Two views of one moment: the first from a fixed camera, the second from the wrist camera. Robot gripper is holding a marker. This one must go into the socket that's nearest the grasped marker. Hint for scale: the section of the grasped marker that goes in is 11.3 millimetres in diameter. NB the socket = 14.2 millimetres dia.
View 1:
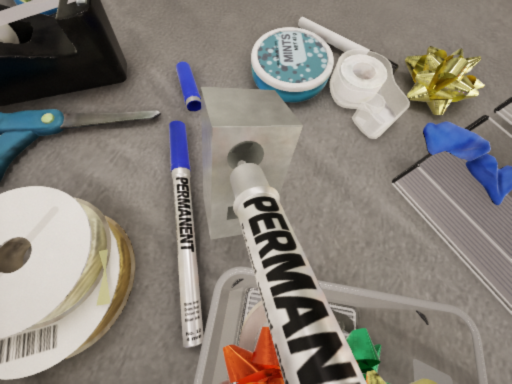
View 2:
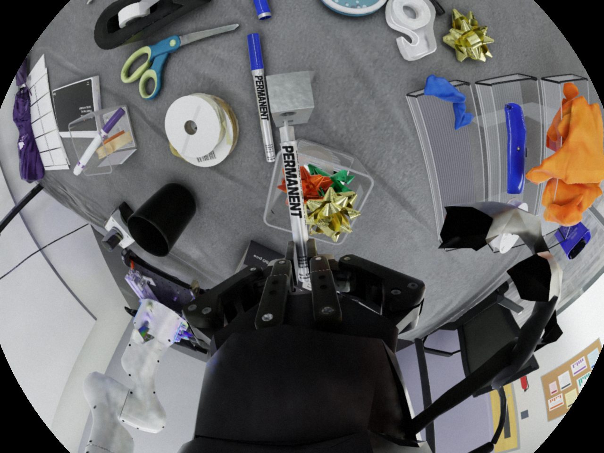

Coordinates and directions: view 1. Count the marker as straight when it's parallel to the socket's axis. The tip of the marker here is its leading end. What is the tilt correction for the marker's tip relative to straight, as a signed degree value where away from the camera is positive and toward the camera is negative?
-3°
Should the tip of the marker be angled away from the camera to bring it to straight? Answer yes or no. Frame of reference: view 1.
no
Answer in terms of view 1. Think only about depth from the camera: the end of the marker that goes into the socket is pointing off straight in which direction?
Away from the camera
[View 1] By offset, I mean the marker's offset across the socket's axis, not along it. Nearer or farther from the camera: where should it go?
farther
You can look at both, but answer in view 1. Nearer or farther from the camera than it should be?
nearer
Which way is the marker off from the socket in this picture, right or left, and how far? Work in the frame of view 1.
Left, 2.3 mm
